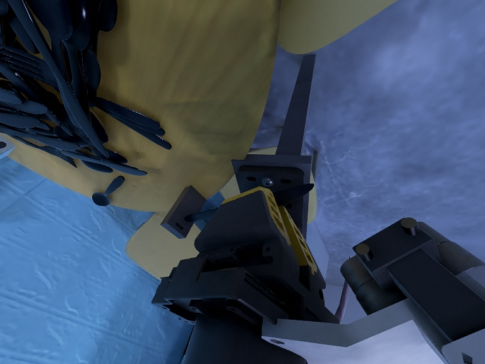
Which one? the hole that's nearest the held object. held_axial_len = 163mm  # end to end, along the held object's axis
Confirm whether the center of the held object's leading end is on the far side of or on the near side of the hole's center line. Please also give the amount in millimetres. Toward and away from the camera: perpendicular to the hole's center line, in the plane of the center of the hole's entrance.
far side, 9 mm
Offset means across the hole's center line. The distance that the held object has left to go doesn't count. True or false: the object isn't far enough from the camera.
False
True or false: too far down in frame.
False
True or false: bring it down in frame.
True
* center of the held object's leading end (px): (185, 219)
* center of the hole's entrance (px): (179, 226)
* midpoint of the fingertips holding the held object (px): (270, 199)
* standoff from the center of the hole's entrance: 2 mm
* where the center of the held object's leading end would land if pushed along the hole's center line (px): (184, 220)
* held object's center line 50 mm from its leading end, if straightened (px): (213, 213)
